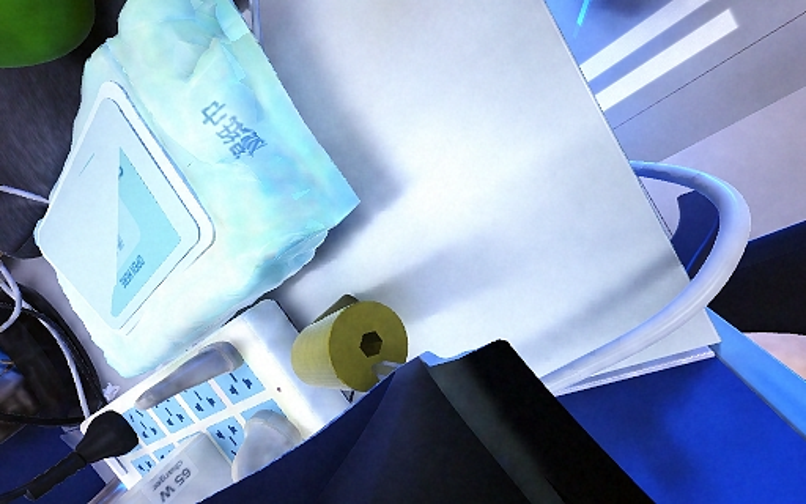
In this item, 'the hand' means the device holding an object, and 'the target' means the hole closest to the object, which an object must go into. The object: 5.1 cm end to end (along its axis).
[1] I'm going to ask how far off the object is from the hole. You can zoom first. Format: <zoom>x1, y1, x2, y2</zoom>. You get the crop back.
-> <zoom>310, 300, 470, 460</zoom>
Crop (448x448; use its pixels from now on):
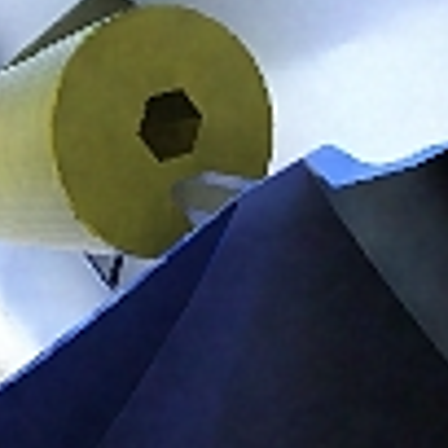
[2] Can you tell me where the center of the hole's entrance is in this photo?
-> (170, 124)
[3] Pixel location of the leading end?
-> (180, 193)
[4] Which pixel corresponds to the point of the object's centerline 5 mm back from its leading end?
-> (201, 198)
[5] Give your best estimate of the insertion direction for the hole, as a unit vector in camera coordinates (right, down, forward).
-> [-0.50, 0.33, 0.80]
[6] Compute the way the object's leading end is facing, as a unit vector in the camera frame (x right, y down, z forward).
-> [-0.53, 0.20, 0.82]
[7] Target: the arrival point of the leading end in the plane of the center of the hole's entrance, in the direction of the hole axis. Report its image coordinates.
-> (169, 193)
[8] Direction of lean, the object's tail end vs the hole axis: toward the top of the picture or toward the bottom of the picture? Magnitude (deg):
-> Down, 7°
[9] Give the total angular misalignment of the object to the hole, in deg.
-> 7°
